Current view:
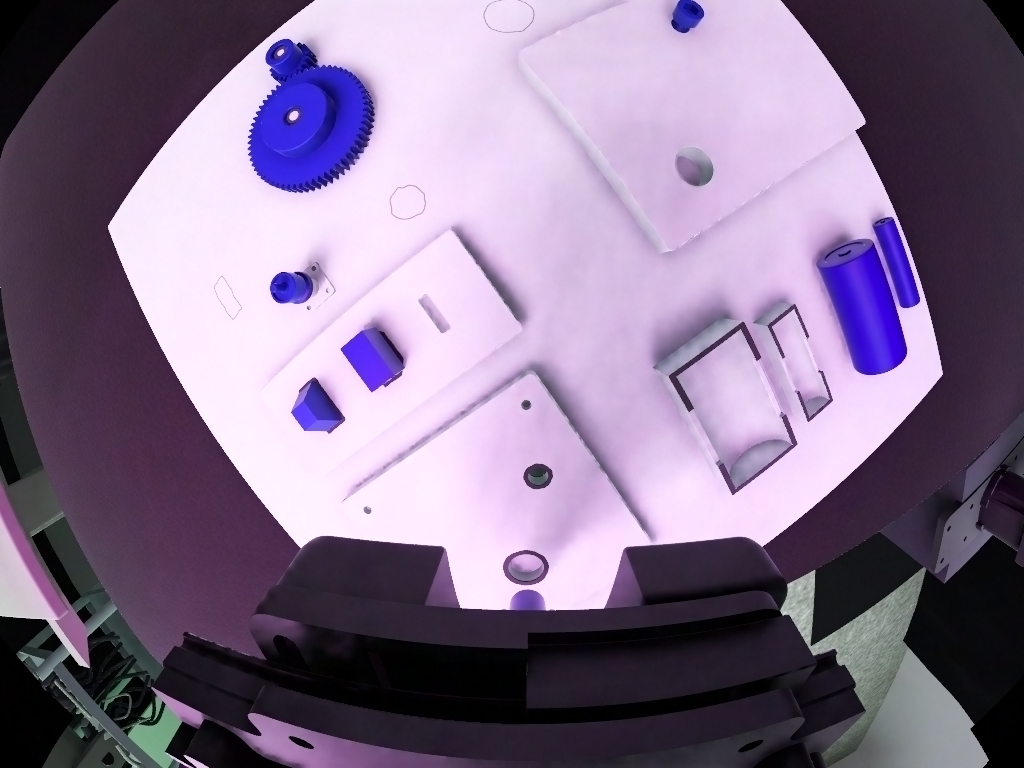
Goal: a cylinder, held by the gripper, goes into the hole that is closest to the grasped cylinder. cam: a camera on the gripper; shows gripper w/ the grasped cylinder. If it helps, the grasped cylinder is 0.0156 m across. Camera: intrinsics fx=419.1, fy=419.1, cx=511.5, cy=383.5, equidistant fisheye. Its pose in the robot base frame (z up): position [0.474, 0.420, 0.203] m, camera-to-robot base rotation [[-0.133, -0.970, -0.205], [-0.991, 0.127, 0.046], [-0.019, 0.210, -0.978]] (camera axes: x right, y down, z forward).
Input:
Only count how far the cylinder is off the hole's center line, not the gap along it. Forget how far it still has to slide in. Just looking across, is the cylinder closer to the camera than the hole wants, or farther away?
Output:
farther away
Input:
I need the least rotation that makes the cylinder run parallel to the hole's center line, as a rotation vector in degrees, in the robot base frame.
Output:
[-2, -20, 0]
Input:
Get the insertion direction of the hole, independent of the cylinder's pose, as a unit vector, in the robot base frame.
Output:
[0.00, 0.00, -1.00]
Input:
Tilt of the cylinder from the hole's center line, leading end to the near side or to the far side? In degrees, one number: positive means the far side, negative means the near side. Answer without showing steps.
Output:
+20
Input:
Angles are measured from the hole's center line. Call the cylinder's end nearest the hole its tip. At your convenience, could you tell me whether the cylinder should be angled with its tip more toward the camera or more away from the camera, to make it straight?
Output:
Toward
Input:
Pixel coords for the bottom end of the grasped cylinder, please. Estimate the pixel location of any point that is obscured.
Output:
[527, 604]
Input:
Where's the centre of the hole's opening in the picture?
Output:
[526, 568]
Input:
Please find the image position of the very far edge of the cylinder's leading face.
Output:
[527, 620]
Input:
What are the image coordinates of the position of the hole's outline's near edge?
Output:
[525, 554]
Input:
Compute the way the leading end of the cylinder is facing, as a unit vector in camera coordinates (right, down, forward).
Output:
[0.03, 0.14, 0.99]
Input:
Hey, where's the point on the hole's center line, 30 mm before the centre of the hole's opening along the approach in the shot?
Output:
[526, 610]
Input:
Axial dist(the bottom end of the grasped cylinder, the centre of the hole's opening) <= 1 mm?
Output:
no
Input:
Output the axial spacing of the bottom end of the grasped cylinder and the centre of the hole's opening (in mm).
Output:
22.7 mm
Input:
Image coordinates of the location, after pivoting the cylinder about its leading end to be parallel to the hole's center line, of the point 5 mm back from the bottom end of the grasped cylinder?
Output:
[527, 612]
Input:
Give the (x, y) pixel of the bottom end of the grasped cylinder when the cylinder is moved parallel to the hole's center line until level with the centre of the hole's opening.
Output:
[527, 574]
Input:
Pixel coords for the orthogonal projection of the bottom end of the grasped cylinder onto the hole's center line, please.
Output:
[526, 599]
